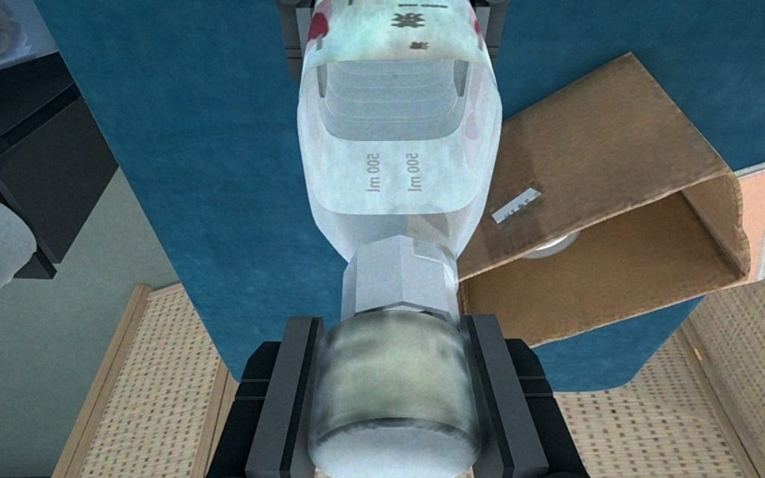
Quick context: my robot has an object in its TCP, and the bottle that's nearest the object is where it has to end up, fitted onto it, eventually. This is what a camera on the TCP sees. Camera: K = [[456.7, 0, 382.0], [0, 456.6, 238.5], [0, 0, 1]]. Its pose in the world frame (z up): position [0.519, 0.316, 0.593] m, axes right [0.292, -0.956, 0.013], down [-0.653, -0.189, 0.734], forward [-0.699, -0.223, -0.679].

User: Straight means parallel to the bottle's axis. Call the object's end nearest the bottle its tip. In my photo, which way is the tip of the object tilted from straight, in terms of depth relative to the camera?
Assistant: Away from the camera
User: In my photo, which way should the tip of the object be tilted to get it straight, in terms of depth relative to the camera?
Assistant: Toward the camera
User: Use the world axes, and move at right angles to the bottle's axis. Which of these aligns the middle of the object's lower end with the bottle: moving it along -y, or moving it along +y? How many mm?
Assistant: -y, 1.5 mm
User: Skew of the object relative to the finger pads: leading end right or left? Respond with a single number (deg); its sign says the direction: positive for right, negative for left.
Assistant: 0
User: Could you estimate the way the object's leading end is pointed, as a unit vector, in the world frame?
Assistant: [-0.08, -0.03, -1.00]
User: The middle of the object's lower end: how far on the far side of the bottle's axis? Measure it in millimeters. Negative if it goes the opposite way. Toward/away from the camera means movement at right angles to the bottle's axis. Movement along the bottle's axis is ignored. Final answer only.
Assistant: 1.5
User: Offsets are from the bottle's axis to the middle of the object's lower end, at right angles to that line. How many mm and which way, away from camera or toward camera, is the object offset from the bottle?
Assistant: 1.5 mm away from the camera.
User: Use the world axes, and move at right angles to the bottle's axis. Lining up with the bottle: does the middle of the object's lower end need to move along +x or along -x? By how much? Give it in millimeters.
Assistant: +x, 2.1 mm
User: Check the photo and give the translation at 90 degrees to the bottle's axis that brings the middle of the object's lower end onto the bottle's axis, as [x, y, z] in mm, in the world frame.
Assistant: [2.1, -1.5, 0.0]
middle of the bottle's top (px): (401, 336)
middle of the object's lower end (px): (392, 357)
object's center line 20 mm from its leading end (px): (394, 452)
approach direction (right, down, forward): [-0.01, -0.73, 0.68]
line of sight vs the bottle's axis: 59°
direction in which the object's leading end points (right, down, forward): [-0.01, -0.68, 0.74]
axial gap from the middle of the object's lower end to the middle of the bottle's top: 4.0 mm
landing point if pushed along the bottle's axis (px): (391, 340)
